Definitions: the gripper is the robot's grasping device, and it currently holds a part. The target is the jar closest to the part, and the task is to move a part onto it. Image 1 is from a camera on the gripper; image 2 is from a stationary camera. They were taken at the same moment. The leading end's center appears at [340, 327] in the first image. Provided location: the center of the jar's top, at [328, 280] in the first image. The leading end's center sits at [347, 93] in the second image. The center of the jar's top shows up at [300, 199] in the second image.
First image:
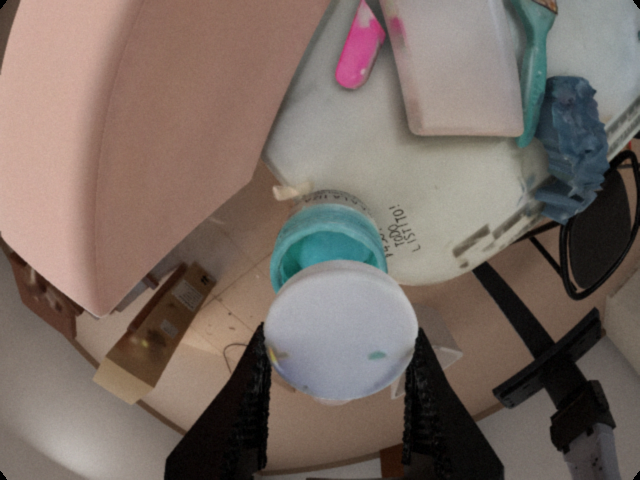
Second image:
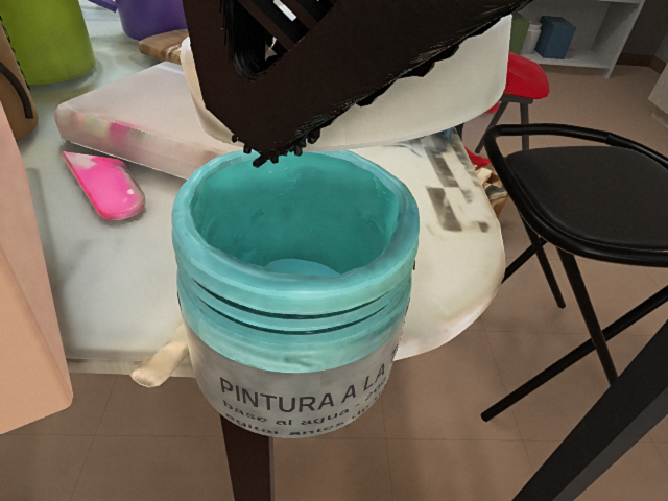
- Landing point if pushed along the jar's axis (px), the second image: [337, 199]
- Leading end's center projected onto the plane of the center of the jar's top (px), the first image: [339, 292]
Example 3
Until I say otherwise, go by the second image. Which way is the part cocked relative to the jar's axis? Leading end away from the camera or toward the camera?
Toward
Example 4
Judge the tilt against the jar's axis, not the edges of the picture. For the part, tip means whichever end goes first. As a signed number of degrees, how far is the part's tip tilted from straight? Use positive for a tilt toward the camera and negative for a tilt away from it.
+7°
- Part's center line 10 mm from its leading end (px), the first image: [340, 338]
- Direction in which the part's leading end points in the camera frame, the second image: [0.11, 0.82, 0.56]
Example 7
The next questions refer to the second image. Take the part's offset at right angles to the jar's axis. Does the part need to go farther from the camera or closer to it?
Closer to the camera, by 1 mm.
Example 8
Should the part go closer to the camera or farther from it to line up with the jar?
Closer
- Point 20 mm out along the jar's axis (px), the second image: [302, 132]
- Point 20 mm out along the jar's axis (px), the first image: [327, 302]
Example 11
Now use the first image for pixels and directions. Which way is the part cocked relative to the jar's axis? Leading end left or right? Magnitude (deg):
0°
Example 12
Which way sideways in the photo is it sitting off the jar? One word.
right
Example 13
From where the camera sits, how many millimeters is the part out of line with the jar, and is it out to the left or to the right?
6 mm, to the right
